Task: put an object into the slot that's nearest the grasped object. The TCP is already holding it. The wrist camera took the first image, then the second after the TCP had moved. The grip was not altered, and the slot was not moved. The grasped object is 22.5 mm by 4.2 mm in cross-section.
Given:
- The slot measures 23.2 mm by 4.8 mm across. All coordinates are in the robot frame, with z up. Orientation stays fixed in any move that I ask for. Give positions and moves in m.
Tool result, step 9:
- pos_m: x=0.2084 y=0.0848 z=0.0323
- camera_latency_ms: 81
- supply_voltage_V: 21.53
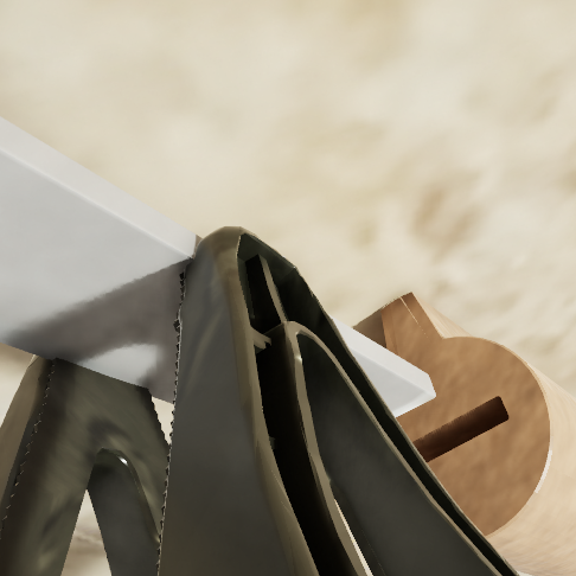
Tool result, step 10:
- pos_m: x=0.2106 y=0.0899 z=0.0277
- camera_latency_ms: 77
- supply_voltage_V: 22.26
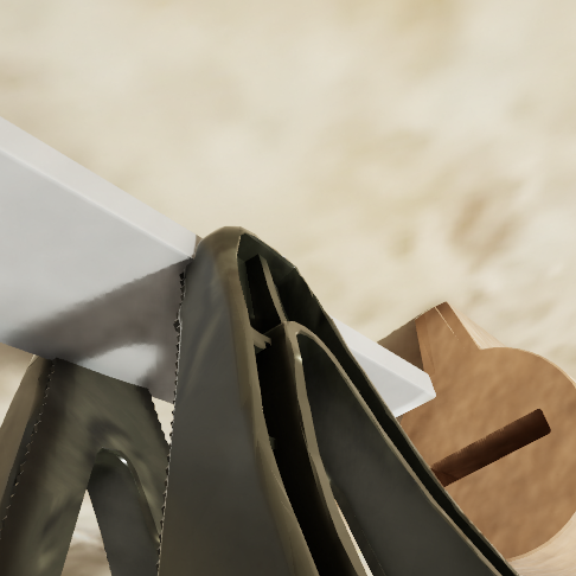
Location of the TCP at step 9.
x=0.2084 y=0.0848 z=0.0323

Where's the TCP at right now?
x=0.2106 y=0.0899 z=0.0277

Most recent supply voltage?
22.26 V
